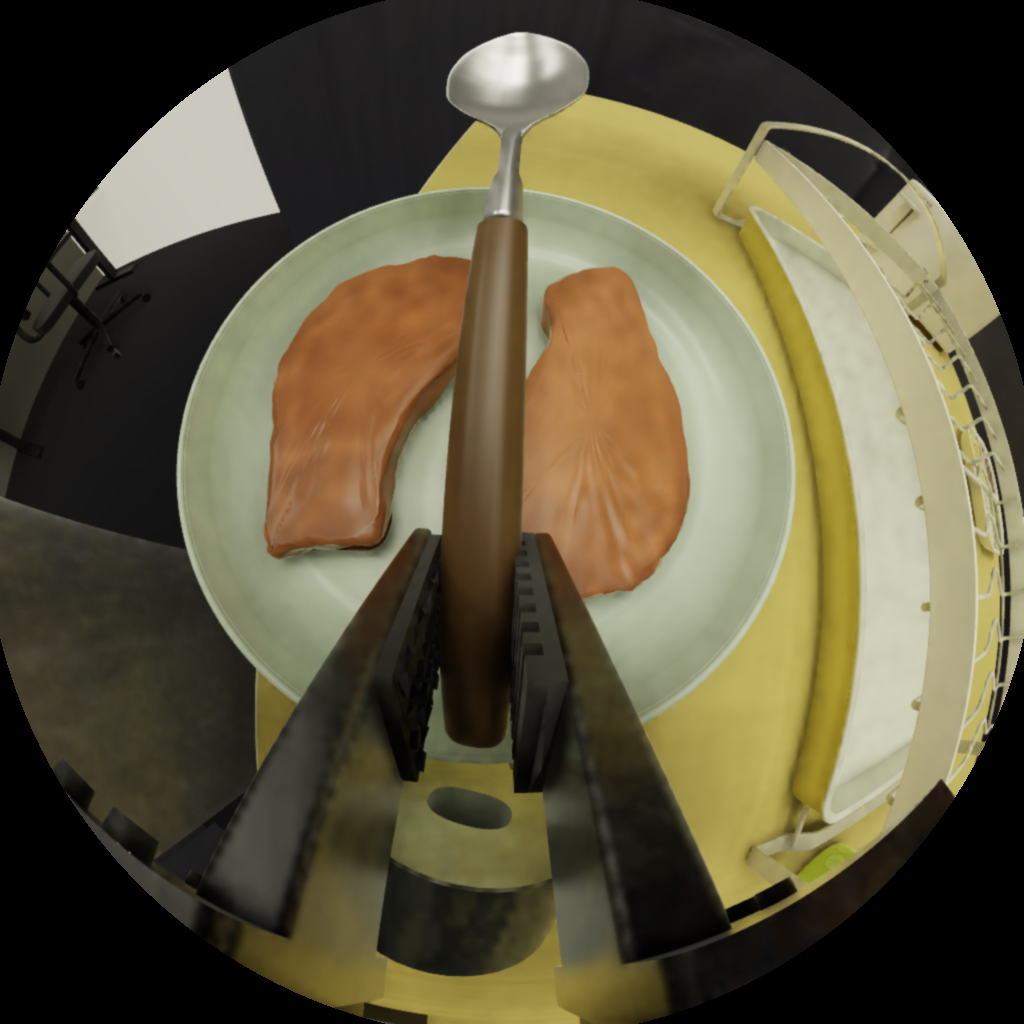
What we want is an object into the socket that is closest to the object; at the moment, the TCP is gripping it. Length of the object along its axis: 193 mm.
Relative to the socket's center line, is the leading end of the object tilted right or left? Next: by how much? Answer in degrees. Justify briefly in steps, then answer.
Leading end at [476, 738]
50 mm back along its center line: [483, 498]
If it were straight, that would be at [529, 512]
The difference has a component of 40.6 px left
At about 5.28 px/mm, that's 40.6 / 5.28 = 7.7 mm
Its tail end leans asin(7.7 / 50) = 9° that way, so its leading end points right
Answer: right, 9 degrees
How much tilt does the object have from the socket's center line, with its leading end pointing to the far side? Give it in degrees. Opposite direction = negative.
21
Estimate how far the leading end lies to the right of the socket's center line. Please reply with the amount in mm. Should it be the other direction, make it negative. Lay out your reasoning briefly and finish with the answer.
Leading end at [476, 738], socket at [470, 807]
Gap along the axis ≈ 16.6 mm
Pushed straight in, it lands at [460, 799]
Its miss has a component of 10.8 px left
Scale that way ≈ 4.62 px/mm
Offset = 10.8 / 4.62 = 2.3 mm
Answer: -2.3
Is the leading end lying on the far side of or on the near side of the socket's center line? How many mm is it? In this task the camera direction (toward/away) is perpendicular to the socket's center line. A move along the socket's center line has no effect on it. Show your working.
Leading end at [476, 738], socket at [470, 807]
Gap along the axis ≈ 16.6 mm
Pushed straight in, it lands at [460, 799]
Its miss has a component of 5.2 px to the far side
Scale that way ≈ 2.24 px/mm
Offset = 5.2 / 2.24 = 2.3 mm
Answer: far side, 2.3 mm
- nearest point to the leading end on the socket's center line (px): [486, 744]
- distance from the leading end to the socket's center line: 3.3 mm
